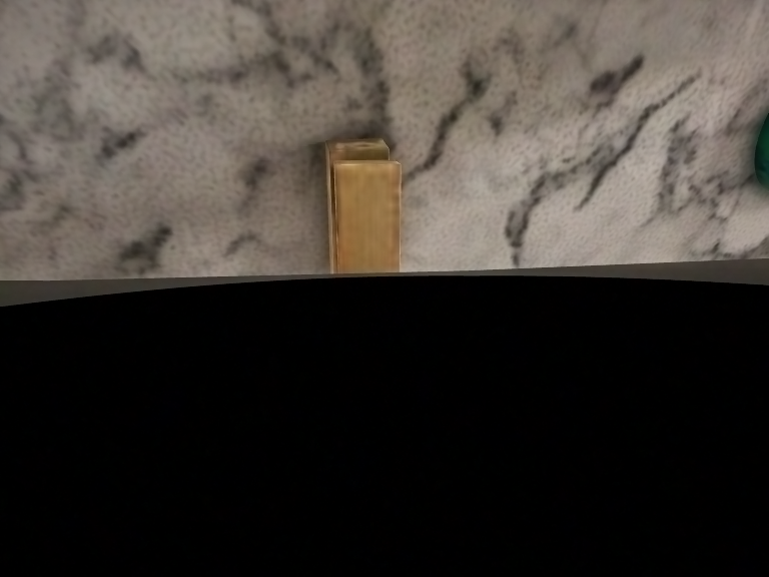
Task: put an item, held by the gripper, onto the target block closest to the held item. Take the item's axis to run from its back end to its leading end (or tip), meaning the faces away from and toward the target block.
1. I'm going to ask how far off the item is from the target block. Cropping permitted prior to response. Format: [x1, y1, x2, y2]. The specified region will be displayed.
[220, 60, 540, 380]
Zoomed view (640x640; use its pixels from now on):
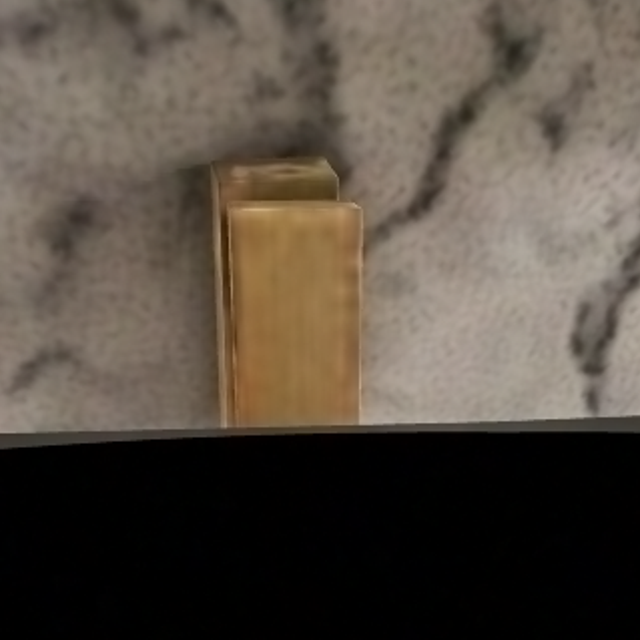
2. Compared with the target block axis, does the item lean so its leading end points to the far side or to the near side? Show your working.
If it were straight, the item would be seen about 31° from end-on
It's seen about 18° from end-on
Its back end leans 31 - 18 = 13° to the near side, so its leading end points to the far side
Answer: far side
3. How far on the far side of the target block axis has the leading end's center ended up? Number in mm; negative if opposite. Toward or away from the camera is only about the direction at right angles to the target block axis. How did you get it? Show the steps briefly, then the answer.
Leading end at (292, 380), target block at (279, 345)
Gap along the axis ≈ 12.2 mm
Pushed straight on, it lands at (281, 353)
Its miss has a component of 7.9 px to the far side
Scale that way ≈ 3.96 px/mm
Offset = 7.9 / 3.96 = 2.0 mm
Answer: 2.0
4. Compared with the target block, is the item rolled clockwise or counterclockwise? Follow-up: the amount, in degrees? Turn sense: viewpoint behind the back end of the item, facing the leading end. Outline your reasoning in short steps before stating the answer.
Across its leading end, its midline runs from (234, 382) to (349, 377)
Matched to the target block, that would run from (234, 383) to (349, 377)
So it's rolled about 1° clockwise
Answer: 1 degree clockwise
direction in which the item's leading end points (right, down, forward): [-0.14, -0.36, 0.92]
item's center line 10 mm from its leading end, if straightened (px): (301, 404)
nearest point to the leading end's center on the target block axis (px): (289, 372)
